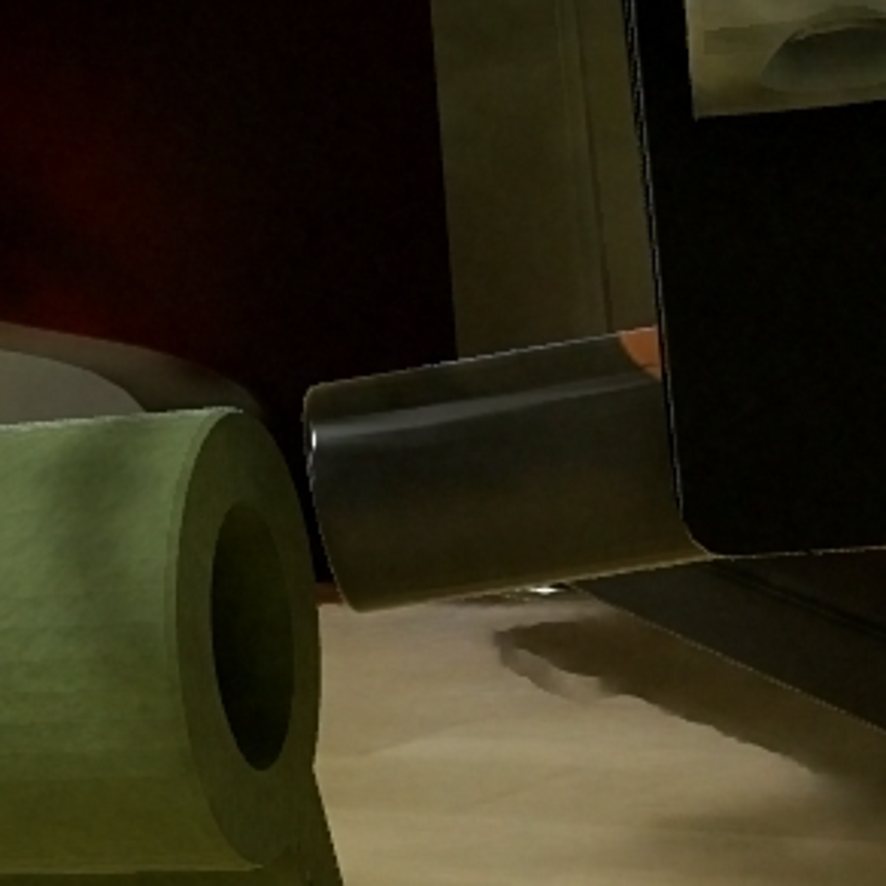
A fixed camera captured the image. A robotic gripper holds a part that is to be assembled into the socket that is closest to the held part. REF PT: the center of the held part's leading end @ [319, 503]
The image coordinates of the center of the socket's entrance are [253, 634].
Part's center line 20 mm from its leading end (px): [643, 438]
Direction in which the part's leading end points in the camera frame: [-0.96, 0.21, 0.17]
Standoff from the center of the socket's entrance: 0.0048 m
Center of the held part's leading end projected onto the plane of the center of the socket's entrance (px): [245, 508]
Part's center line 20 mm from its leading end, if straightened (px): [645, 480]
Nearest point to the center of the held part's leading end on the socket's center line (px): [328, 630]

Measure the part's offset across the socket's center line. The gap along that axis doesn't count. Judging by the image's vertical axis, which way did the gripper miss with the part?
Up

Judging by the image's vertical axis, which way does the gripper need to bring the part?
Down

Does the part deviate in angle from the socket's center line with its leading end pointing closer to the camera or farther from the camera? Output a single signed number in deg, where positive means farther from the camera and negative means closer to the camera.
-8
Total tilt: 11°
